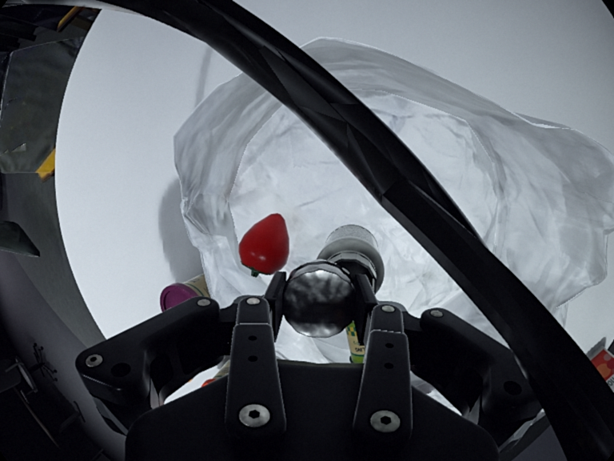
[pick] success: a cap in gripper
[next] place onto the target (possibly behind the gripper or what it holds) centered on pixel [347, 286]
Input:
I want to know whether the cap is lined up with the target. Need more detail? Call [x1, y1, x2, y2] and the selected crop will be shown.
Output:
[250, 220, 410, 380]
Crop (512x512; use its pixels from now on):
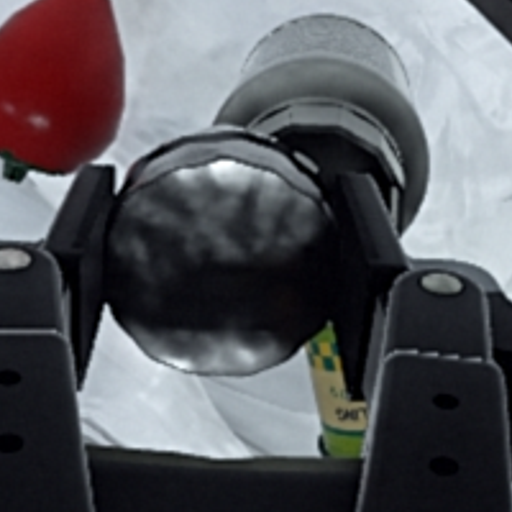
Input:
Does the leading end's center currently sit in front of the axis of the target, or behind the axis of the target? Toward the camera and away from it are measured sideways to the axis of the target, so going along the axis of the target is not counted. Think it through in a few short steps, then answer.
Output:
Leading end at x=222, y=237, target at x=312, y=211
Gap along the axis ≈ 9.6 mm
Pushed straight on, it lands at x=230, y=216
Its miss has a component of 21.5 px away from the viewer
Scale that way ≈ 5.09 px/mm
Offset = 21.5 / 5.09 = 4.2 mm
=> behind
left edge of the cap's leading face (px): x=106, y=215
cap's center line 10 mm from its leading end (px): x=221, y=261
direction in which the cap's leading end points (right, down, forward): [0.07, -0.16, 0.99]
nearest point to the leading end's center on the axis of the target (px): x=309, y=233
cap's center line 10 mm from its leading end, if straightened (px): x=213, y=263
